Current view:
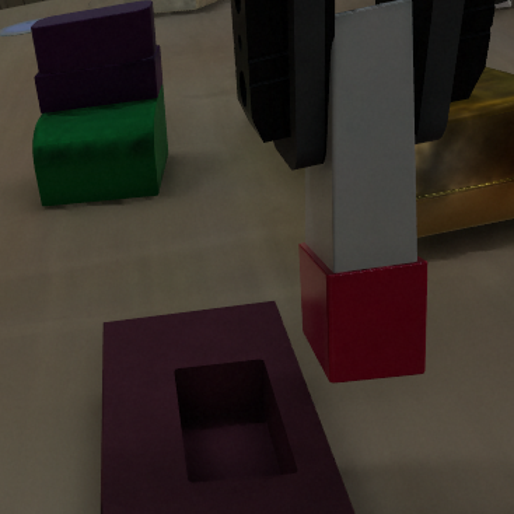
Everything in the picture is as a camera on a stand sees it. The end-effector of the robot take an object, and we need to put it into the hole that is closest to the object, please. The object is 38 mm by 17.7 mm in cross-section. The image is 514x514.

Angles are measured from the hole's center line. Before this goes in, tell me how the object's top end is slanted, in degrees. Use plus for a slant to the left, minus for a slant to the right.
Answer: +5°
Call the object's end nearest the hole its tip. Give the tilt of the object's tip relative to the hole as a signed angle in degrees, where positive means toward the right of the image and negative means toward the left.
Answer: +5°
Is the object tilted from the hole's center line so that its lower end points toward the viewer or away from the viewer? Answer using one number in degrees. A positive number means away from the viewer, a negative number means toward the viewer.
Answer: -16
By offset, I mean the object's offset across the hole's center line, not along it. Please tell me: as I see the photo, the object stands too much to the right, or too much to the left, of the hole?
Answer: Too much to the right
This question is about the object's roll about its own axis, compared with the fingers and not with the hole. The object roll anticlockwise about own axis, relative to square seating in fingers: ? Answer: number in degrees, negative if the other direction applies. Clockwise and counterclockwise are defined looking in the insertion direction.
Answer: -6
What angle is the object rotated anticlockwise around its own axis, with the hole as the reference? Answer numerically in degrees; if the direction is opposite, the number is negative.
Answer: -4
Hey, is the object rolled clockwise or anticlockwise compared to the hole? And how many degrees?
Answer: clockwise, 4°
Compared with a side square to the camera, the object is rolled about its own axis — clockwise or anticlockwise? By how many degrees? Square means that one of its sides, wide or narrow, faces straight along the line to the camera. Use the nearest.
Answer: anticlockwise, 11°
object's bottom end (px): [356, 350]
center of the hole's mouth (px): [229, 415]
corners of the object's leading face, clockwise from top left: [302, 331], [378, 322], [426, 374], [329, 384]
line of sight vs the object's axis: 71°
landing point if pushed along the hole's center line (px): [350, 405]
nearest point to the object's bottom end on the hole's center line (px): [227, 362]
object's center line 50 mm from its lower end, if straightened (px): [382, 114]
